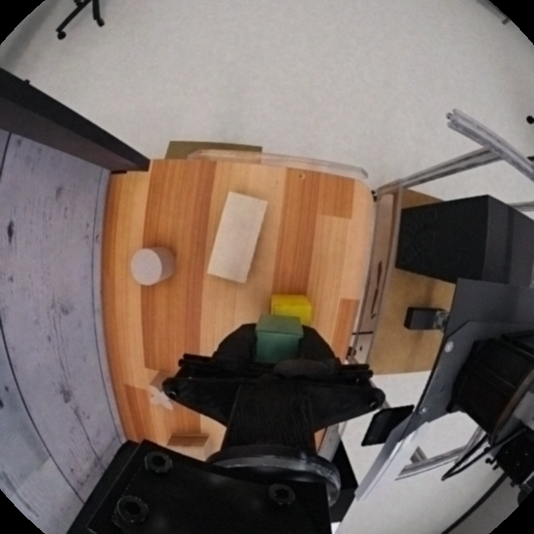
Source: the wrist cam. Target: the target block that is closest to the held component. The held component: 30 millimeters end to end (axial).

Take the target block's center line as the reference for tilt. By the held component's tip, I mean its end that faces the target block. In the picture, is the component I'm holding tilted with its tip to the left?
No

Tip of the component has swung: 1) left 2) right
2
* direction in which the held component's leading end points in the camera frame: [0.07, -0.14, 0.99]
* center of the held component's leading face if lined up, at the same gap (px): (293,327)
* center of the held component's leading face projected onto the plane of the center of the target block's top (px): (277,327)
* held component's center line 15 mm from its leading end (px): (277,342)
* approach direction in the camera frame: [-0.01, -0.12, 0.99]
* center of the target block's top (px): (291,322)
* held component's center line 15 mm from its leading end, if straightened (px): (279,342)

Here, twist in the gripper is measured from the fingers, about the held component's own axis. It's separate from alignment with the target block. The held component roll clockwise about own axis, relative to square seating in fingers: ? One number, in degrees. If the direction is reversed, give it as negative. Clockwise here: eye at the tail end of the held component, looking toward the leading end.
2.9
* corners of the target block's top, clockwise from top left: (272,304), (312,304), (309,340), (271,340)

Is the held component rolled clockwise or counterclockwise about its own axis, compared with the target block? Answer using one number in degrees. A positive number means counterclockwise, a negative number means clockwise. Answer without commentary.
-3.7

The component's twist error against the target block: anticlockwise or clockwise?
The twist error is clockwise.

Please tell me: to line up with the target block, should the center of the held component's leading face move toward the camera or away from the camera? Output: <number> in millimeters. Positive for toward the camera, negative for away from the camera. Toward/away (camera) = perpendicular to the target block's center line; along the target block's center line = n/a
1
